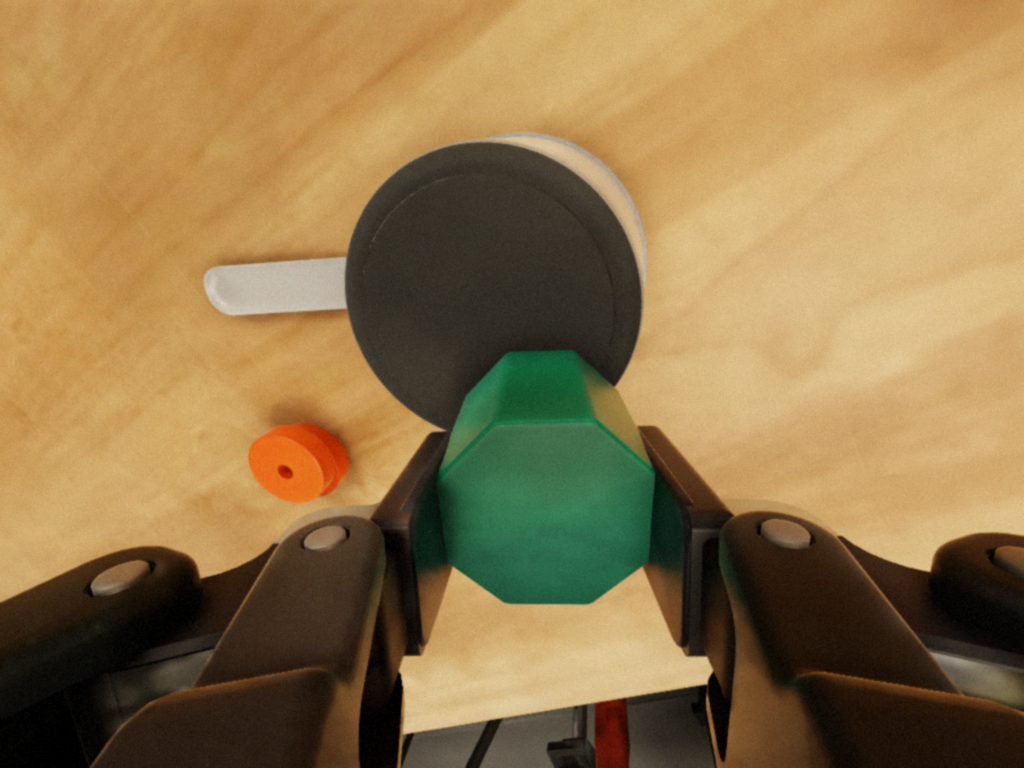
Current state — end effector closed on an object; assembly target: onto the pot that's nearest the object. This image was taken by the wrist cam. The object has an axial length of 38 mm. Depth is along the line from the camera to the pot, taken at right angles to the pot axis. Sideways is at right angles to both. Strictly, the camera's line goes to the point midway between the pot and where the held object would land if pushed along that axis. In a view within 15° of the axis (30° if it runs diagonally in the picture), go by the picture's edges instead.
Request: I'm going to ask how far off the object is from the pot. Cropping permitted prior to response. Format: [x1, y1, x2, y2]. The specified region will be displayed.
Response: [320, 100, 920, 700]
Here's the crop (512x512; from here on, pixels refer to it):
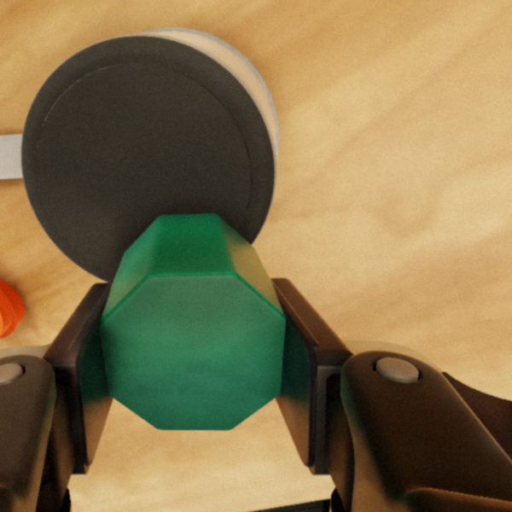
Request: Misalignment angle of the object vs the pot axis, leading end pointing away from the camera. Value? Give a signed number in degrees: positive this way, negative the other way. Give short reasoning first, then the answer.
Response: Leading end at (189, 275)
30 mm back along its center line: (191, 336)
If it were straight, that would be at (173, 343)
The difference has a component of 13.2 px towards the camera
At about 3.66 px/mm, that's 13.2 / 3.66 = 3.6 mm
Its back end leans asin(3.6 / 30) = 7° that way, so its leading end points away from the camera
=> 7
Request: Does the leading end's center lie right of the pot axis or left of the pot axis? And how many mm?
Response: 23.6 mm right
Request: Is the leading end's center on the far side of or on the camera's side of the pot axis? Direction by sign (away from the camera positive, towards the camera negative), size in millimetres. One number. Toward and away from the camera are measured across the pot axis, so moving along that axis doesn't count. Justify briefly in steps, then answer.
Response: Leading end at (189, 275), pot at (138, 185)
Gap along the axis ≈ 3.8 mm
Pushed straight on, it lands at (190, 268)
Its miss has a component of 54.6 px away from the camera
Scale that way ≈ 3.13 px/mm
Offset = 54.6 / 3.13 = 17.4 mm
=> 17.4
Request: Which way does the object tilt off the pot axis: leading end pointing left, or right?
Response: Left
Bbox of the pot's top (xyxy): [34, 61, 251, 281]
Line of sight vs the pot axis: 22 deg
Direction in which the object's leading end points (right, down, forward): [0.05, -0.35, 0.93]
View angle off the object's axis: 26 deg
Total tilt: 9 deg
